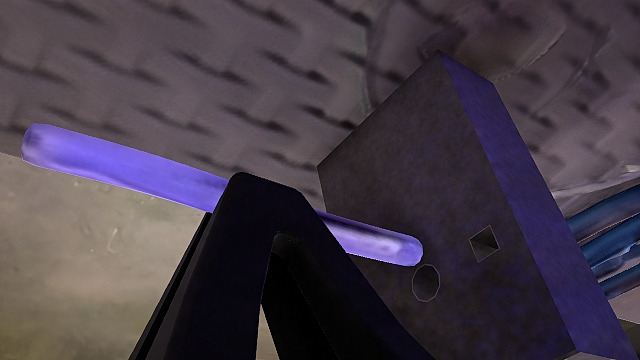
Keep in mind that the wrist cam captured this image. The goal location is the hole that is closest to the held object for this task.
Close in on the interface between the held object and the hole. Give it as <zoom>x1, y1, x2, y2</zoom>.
<zoom>270, 160, 470, 360</zoom>
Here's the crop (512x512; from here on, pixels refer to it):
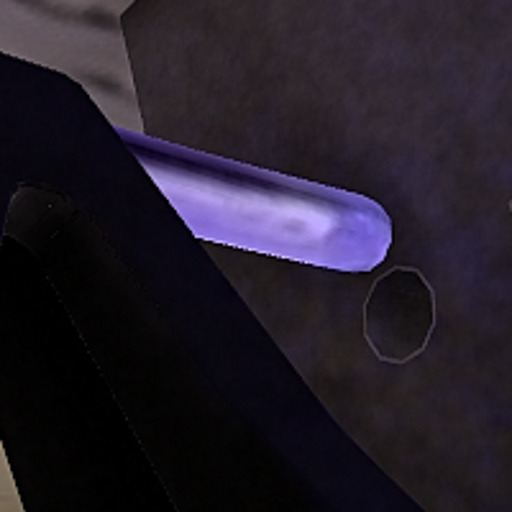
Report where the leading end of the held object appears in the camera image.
(373, 239)
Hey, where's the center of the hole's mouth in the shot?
(398, 314)
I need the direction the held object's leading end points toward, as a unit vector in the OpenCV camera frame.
[0.81, 0.27, 0.51]
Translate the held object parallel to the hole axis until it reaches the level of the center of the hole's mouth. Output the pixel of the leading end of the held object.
(419, 253)
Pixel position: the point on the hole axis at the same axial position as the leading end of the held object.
(351, 301)
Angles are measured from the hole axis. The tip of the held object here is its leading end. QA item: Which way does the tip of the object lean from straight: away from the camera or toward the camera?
The tip leans 4° toward the camera.
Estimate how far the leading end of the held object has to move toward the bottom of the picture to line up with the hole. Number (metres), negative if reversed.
0.0057
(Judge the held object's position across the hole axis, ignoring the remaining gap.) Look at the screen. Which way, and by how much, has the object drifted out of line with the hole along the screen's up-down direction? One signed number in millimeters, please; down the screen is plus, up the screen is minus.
-5.7 mm
